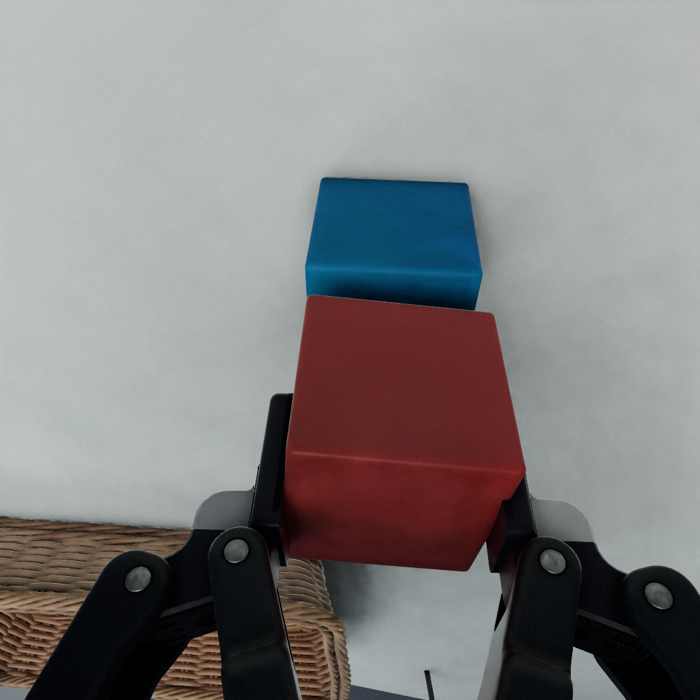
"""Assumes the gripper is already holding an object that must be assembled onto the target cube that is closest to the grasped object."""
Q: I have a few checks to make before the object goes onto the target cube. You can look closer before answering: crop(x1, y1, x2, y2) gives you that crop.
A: crop(190, 150, 600, 560)
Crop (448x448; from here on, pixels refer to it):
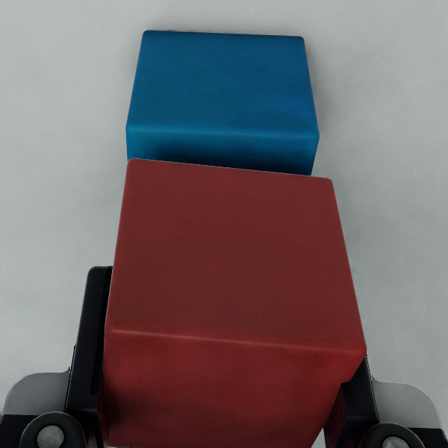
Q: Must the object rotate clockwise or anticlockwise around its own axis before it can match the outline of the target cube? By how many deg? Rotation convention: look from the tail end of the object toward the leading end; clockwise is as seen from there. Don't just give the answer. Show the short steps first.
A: Across its leading end, its midline runs from [123, 226] to [308, 243]
Matched to the target cube, that would run from [123, 231] to [309, 238]
So it's rolled about 5° clockwise
Answer: Anticlockwise, 5°
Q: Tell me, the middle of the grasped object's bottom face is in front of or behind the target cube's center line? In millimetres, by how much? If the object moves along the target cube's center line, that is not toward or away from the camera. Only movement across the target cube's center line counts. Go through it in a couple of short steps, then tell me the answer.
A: Leading end at [216, 235], target cube at [216, 201]
Gap along the axis ≈ 13.5 mm
Pushed straight on, it lands at [217, 199]
Its miss has a component of 1.5 px toward the viewer
Scale that way ≈ 2.55 px/mm
Offset = 1.5 / 2.55 = 0.6 mm
Answer: In front, 0.6 mm
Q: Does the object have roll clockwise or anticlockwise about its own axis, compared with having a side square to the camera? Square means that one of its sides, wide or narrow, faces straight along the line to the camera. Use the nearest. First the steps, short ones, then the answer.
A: Across its leading end, its midline runs from [123, 226] to [308, 243]
Square to the camera, that would run from [124, 236] to [310, 234]
So it's rolled about 9° clockwise
Answer: Clockwise
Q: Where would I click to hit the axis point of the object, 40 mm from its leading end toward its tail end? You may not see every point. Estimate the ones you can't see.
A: [218, 367]
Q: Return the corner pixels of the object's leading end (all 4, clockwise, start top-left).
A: [127, 154], [333, 175], [287, 299], [120, 283]
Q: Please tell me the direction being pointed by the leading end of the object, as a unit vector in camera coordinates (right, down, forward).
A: [0.04, -0.72, 0.70]
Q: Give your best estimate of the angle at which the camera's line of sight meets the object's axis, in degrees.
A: 47°
